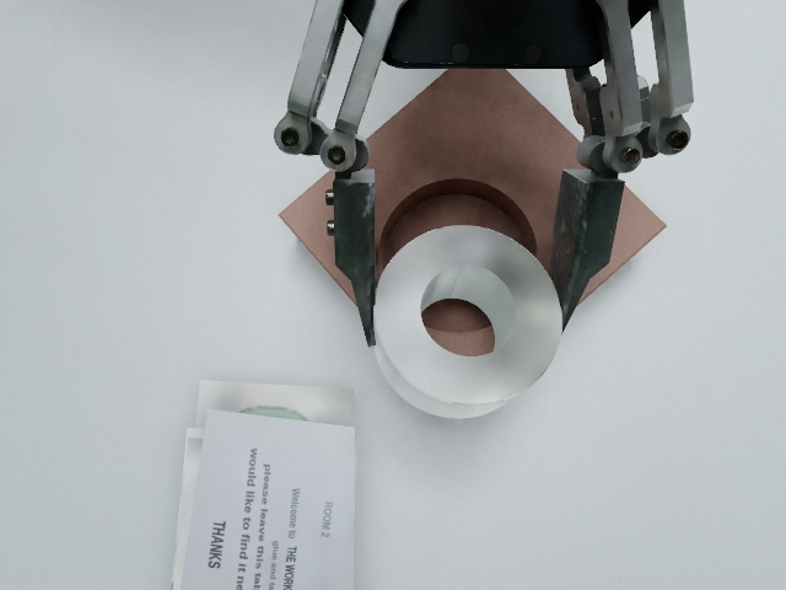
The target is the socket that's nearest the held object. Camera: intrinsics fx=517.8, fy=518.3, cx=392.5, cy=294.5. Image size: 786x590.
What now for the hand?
Swing the held object's upper end 6 degrees left and 12 degrees down in the image, pivoting on its lower end. Shift the held object 2 mm right and 35 mm up in the image. Then slide it straight in.

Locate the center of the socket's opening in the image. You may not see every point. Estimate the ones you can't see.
x=456, y=254

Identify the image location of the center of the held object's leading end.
x=454, y=336

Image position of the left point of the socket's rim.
x=378, y=255

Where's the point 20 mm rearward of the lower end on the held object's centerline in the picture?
x=462, y=321

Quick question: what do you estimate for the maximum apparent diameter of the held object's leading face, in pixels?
163

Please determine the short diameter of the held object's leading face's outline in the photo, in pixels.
153

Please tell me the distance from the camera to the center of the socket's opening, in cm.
21.7 cm

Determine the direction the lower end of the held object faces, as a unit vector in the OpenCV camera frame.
[-0.03, 0.35, 0.94]

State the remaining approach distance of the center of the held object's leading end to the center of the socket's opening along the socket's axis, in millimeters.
Unclear from nearly end-on: roughly 0 to 23 mm. A side view would help.

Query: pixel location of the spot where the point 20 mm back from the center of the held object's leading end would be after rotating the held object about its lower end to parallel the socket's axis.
x=456, y=332

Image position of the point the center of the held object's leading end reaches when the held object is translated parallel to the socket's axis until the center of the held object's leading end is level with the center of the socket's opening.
x=453, y=337
